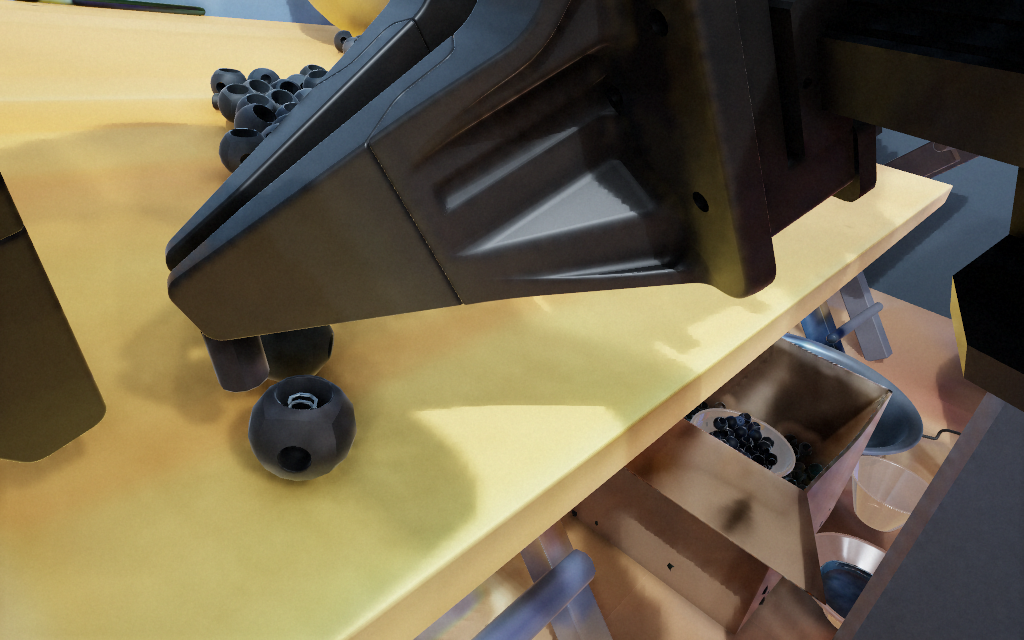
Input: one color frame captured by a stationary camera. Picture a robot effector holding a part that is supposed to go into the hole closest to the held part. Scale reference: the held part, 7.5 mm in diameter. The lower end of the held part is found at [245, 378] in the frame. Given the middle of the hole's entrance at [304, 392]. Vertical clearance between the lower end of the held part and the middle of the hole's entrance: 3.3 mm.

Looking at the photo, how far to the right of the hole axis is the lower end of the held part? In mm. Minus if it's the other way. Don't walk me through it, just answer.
-9.2

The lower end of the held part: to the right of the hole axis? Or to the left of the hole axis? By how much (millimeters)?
9.2 mm left

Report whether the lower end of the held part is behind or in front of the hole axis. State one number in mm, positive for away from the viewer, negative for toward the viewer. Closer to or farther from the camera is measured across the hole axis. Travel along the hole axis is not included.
-0.5

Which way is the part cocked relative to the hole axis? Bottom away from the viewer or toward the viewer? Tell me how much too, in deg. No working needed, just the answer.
0.8 degrees away

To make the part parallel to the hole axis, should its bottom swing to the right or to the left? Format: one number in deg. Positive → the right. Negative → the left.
-13.0

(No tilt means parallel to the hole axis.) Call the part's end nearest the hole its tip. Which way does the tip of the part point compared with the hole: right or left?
Right

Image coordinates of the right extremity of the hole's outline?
[333, 391]

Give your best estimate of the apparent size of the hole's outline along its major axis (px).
57

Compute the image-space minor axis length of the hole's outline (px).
32

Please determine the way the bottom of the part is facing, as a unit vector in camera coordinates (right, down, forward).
[0.04, 0.84, 0.54]

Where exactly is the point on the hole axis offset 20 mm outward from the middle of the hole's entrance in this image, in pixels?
[308, 286]

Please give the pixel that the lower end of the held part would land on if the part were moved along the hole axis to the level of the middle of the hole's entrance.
[245, 395]

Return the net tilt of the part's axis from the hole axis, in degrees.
13.0
